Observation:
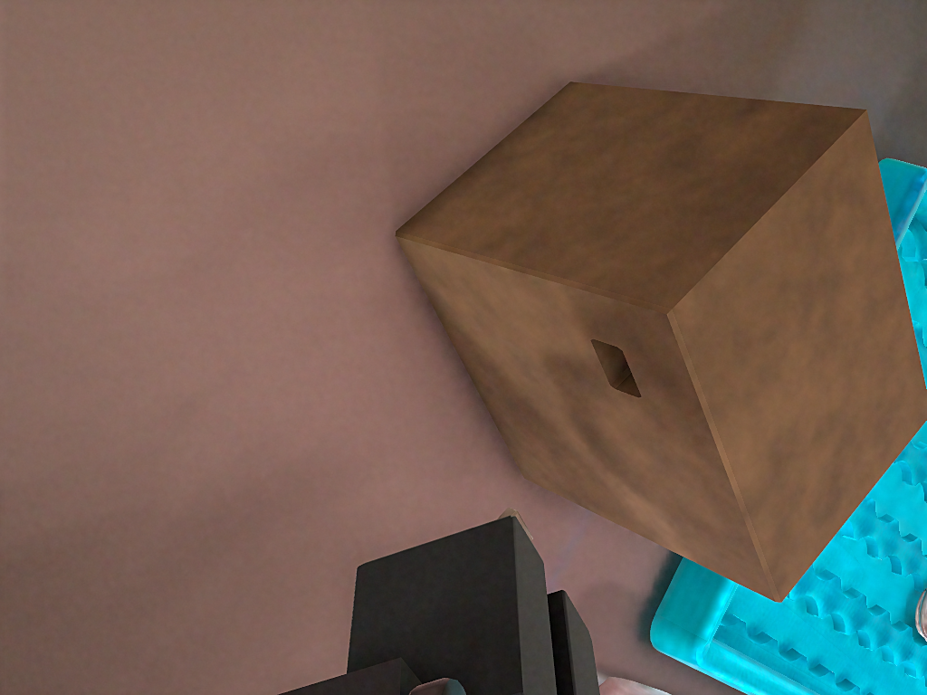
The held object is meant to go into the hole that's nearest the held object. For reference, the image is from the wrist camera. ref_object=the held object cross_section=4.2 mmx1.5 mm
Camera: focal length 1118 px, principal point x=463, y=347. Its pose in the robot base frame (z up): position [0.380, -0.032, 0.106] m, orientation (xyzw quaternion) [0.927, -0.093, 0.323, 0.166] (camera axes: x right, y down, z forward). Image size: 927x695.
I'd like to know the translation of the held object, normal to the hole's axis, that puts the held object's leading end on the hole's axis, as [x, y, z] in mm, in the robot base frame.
[-1.0, 2.2, -2.9]
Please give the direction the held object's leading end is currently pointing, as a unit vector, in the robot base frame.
[0.91, 0.41, -0.02]
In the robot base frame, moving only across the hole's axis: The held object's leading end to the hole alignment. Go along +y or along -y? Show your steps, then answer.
Move right ≈ -3.8 mm, along [0.29, -0.64, 0.71]
Move farther from the camera ≈ 0.3 mm, along [0.30, -0.65, -0.70]
y: -3.8 × -0.64 + 0.3 × -0.65 = 2.2 mm
=> +y
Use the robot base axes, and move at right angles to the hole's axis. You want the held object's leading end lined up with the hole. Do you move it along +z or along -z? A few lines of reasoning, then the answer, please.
Move right ≈ -3.8 mm, along [0.29, -0.64, 0.71]
Move farther from the camera ≈ 0.3 mm, along [0.30, -0.65, -0.70]
z: -3.8 × 0.71 + 0.3 × -0.7 = -2.9 mm
=> -z
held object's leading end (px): x=521, y=522
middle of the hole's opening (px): x=616, y=368
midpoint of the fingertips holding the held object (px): x=472, y=573
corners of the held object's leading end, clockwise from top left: x=507, y=505, x=518, y=510, x=535, y=539, x=524, y=534
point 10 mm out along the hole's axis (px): x=552, y=433
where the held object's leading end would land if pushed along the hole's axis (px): x=644, y=393
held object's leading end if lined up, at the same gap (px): x=492, y=495
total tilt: 1 degree
